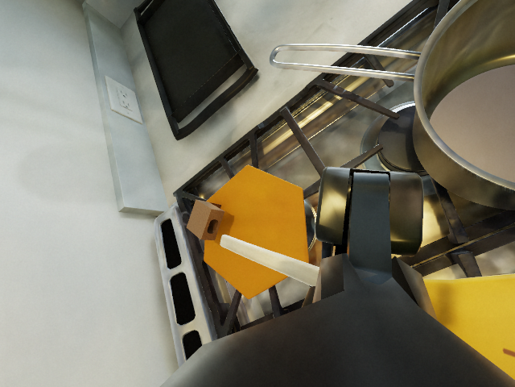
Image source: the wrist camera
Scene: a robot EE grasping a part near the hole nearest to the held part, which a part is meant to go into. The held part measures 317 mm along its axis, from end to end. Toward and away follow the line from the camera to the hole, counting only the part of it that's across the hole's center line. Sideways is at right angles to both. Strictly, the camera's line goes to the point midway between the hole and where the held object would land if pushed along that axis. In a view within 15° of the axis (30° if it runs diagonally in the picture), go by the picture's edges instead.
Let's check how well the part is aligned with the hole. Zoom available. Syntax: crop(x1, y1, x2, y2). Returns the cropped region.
crop(180, 180, 280, 280)
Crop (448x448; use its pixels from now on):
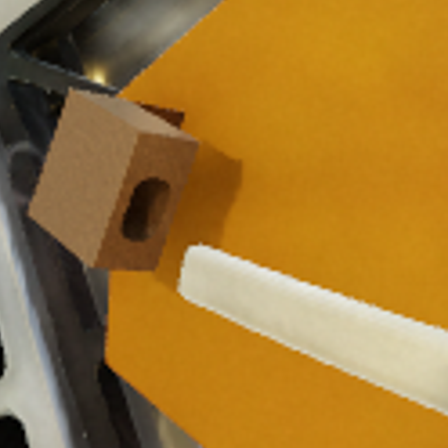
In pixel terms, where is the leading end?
[190, 269]
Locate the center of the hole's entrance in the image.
[146, 209]
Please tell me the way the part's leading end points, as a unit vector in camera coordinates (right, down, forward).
[-0.63, -0.04, 0.78]
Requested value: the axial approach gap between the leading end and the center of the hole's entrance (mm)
27.5 mm
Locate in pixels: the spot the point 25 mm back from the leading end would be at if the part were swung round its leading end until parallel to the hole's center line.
[242, 308]
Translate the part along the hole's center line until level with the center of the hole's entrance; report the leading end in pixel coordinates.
[139, 232]
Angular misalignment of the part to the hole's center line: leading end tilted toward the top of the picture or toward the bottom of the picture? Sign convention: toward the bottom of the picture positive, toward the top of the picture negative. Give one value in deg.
8
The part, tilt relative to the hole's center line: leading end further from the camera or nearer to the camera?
further
